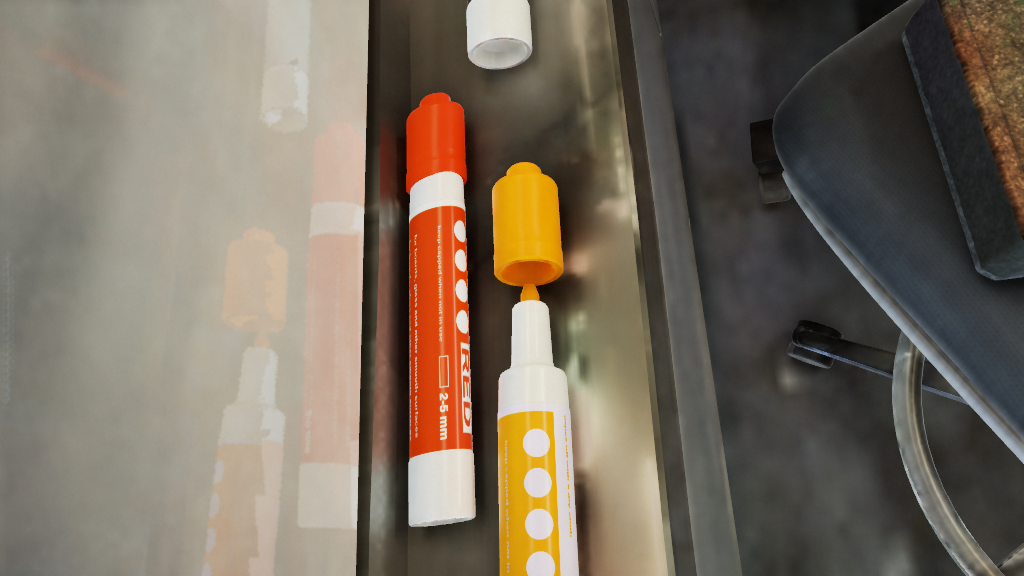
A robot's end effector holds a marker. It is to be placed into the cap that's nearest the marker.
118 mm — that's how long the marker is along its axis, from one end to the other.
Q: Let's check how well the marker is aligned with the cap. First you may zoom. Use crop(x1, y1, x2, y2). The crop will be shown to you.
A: crop(410, 190, 610, 390)
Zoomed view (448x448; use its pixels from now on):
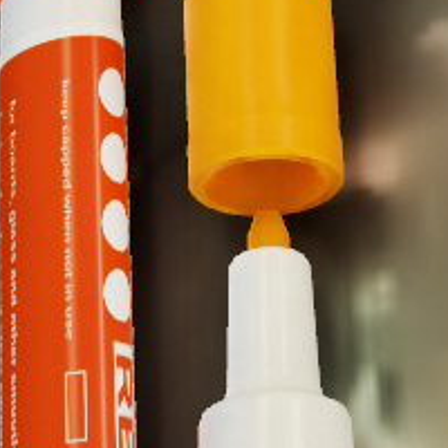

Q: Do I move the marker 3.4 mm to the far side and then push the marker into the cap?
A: Not yet. That move goes the wrong way. Swing the marker's rear end 3° to the far side, pivoting on its leading end. Shift the marker 3.4 mm to the near side. Then guide it straight in.
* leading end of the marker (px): [267, 212]
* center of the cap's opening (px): [266, 186]
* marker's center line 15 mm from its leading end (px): [272, 331]
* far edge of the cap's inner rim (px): [267, 210]
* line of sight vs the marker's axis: 64°
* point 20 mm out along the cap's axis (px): [275, 351]
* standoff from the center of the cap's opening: 1.8 mm
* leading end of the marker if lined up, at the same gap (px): [267, 200]
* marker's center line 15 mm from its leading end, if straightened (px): [273, 334]
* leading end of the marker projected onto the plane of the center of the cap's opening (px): [267, 198]
